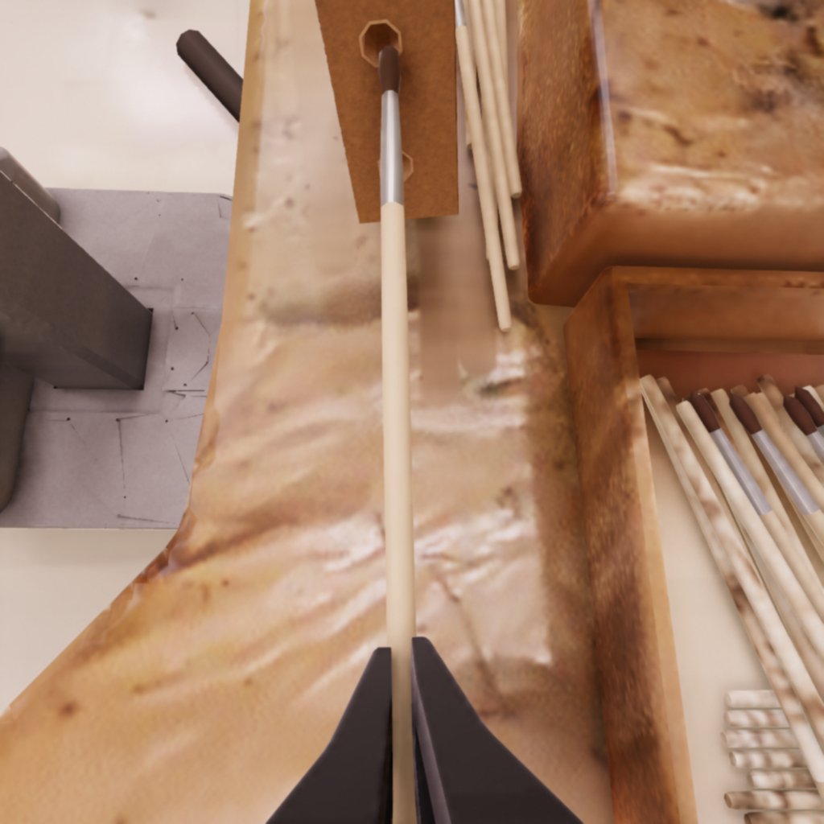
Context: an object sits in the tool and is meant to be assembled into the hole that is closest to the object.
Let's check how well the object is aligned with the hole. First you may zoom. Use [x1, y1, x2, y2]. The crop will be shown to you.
[340, 0, 450, 110]
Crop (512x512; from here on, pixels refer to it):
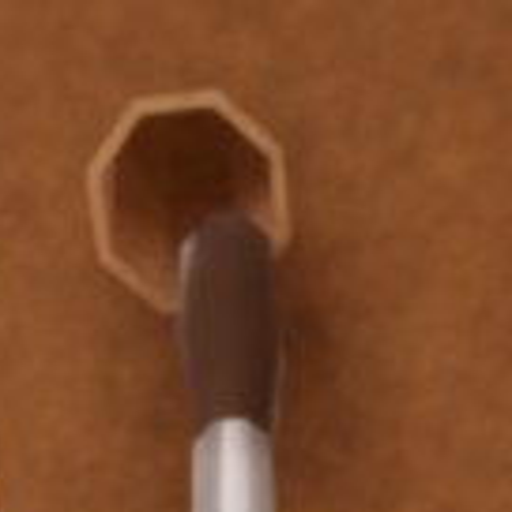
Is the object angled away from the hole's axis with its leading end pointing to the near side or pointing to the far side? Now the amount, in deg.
near side, 18°
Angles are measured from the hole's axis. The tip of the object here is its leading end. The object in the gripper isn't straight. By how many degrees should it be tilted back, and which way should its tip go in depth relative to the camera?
18°, tip away from the camera
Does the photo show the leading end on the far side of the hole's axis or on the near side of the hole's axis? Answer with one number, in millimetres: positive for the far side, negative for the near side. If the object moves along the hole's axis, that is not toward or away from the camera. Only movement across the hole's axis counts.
-0.7
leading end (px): [227, 204]
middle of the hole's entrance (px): [189, 205]
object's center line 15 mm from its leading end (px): [232, 407]
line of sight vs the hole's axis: 23°
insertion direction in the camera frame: [-0.03, -0.84, 0.55]
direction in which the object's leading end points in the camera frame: [-0.03, -0.96, 0.27]
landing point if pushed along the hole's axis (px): [227, 194]
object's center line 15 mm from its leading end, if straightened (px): [229, 328]
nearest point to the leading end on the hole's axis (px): [189, 216]
